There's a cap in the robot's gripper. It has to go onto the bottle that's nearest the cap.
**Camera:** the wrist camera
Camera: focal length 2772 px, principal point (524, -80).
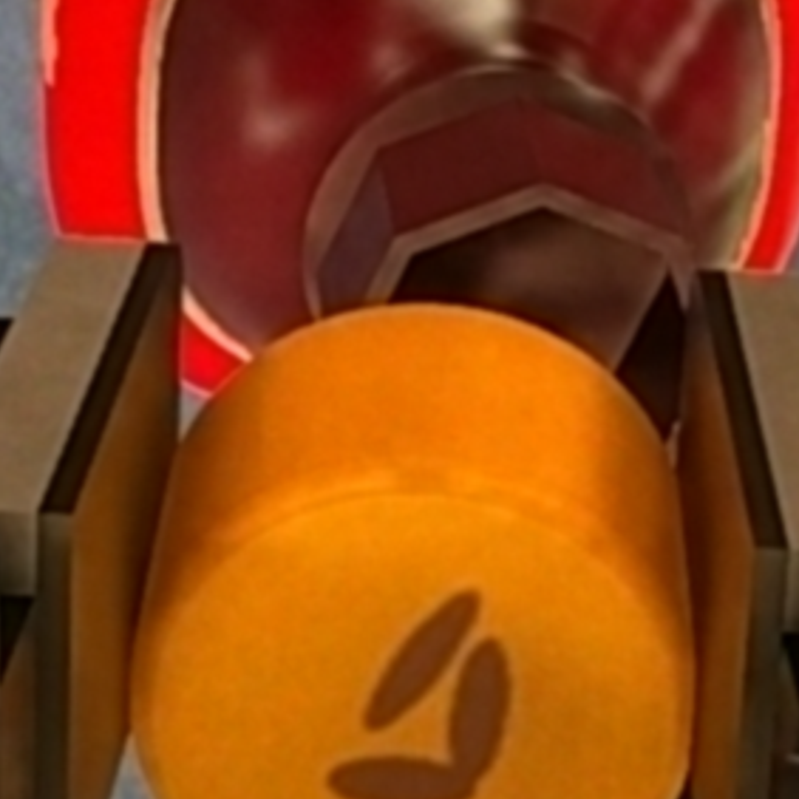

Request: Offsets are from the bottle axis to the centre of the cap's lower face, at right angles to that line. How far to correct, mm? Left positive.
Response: -9 mm
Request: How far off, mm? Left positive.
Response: 9 mm
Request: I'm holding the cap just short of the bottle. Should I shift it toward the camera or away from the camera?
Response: I should shift it toward the camera.
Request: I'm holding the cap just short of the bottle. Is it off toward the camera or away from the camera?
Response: It's off away from the camera.
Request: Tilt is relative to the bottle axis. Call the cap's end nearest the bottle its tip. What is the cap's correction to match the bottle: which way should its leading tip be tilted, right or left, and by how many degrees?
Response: Left, 7 degrees
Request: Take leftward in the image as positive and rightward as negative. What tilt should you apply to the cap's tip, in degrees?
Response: 7°
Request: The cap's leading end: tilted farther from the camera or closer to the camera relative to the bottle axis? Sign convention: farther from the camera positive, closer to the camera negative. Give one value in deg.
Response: 0
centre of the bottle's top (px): (531, 369)
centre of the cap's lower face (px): (422, 535)
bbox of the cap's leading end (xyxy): [161, 302, 683, 754]
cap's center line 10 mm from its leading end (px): (417, 636)
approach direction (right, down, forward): [-0.12, -0.31, 0.94]
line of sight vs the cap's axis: 32°
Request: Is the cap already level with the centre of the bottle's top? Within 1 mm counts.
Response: no
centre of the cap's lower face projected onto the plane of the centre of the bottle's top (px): (404, 428)
